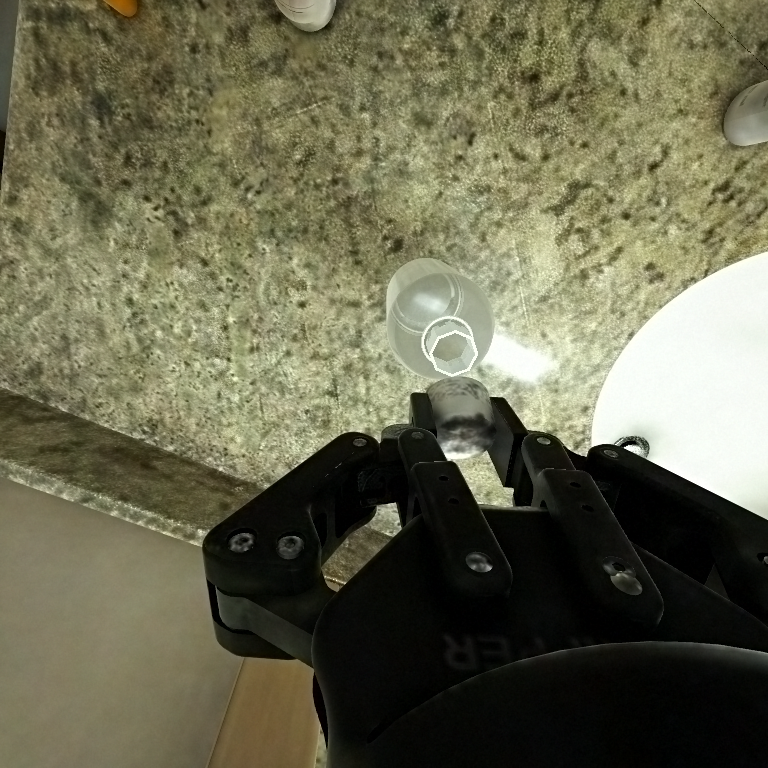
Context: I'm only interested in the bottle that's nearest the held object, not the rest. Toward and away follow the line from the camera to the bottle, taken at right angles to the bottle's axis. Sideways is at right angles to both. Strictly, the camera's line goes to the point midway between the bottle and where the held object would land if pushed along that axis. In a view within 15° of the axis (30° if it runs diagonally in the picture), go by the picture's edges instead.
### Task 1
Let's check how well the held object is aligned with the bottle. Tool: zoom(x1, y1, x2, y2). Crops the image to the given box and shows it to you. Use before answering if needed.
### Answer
zoom(370, 310, 540, 480)
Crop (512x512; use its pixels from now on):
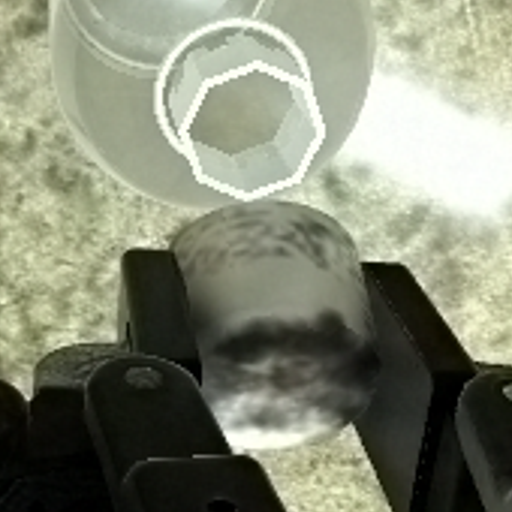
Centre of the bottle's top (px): (252, 132)
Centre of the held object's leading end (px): (258, 272)
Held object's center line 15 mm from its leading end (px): (269, 351)
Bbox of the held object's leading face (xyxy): [160, 200, 358, 337]
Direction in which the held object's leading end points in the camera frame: [0.03, -0.69, 0.73]
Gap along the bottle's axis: 22.1 mm
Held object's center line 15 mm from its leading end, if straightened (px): (276, 318)
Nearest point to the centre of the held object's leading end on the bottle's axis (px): (276, 179)
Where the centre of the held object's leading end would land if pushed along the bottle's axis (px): (236, 217)

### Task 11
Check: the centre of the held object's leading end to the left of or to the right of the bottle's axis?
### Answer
Left

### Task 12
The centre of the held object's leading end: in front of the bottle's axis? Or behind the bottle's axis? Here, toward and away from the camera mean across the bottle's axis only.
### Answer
Behind

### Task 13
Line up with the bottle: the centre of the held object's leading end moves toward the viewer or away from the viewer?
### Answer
Toward

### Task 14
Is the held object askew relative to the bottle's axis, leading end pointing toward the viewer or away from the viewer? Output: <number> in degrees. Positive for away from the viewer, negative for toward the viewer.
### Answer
-19.3

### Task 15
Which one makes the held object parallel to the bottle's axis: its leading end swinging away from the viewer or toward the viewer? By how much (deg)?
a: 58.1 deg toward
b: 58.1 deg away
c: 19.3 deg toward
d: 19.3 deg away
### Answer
d

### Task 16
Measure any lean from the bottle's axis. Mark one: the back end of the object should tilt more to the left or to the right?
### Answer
right

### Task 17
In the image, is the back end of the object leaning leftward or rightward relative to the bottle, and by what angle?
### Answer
Leftward, 10.6°
